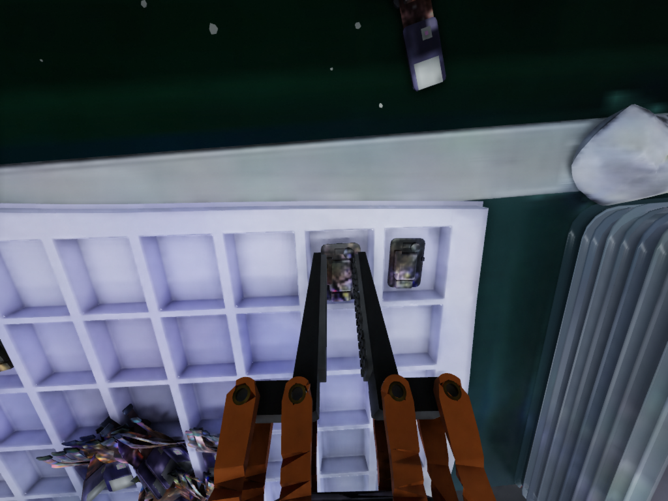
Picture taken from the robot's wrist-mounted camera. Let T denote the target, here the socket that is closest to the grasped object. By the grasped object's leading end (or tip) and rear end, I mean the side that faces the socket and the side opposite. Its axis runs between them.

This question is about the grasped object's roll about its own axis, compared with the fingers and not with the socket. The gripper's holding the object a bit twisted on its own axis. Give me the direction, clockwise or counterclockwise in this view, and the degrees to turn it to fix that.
Clockwise, 2°
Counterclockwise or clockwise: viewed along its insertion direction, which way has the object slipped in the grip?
It has slipped counterclockwise in the grip.
